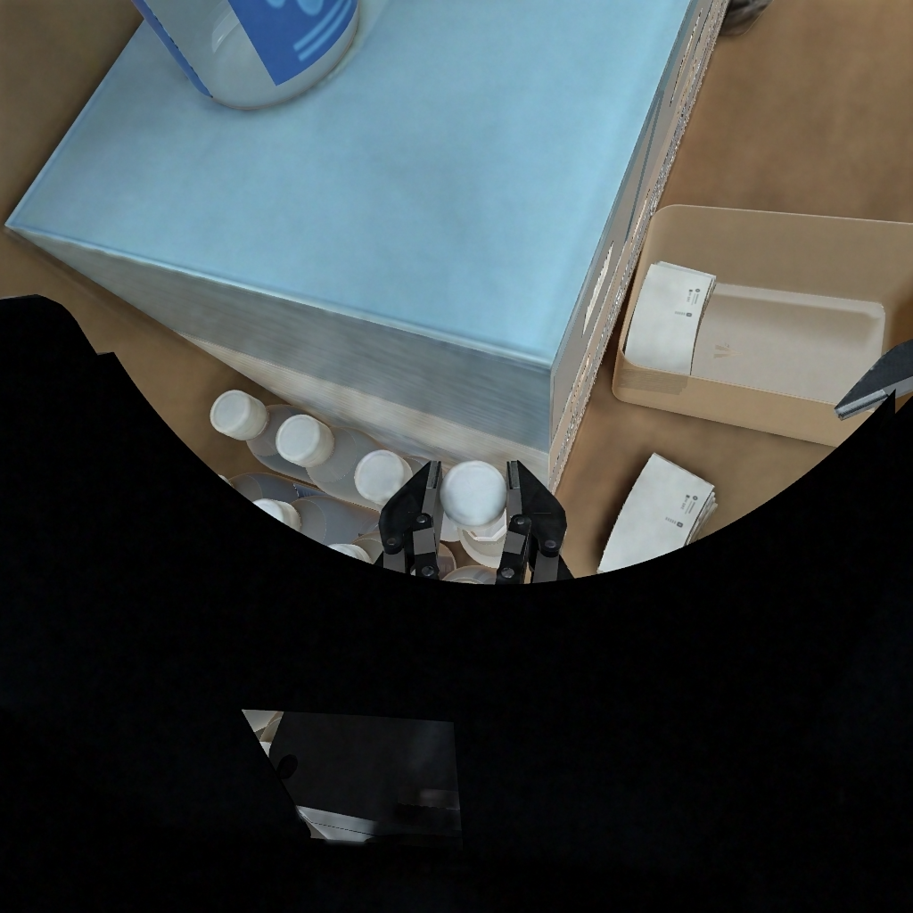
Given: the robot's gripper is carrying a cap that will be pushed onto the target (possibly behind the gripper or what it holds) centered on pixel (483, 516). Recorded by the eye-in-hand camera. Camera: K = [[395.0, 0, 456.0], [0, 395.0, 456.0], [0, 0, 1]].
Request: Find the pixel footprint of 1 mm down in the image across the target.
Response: 1.8

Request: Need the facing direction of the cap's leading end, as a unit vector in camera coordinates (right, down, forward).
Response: [0.07, 0.31, 0.95]

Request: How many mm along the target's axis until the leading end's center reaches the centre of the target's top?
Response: Can't tell exactly from nearly end-on: probably 9 to 32 mm. A side view would settle it.

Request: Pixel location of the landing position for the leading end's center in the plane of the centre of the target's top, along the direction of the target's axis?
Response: (480, 504)

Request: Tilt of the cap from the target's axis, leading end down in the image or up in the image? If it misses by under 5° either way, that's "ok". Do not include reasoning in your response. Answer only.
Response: ok

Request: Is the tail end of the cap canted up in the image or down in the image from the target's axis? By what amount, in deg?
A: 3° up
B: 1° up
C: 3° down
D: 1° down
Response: A

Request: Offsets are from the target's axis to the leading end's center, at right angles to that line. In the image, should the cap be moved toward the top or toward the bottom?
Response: Bottom

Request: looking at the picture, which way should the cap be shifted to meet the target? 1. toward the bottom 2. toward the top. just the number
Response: 1

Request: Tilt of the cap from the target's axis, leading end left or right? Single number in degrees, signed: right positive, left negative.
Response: -8
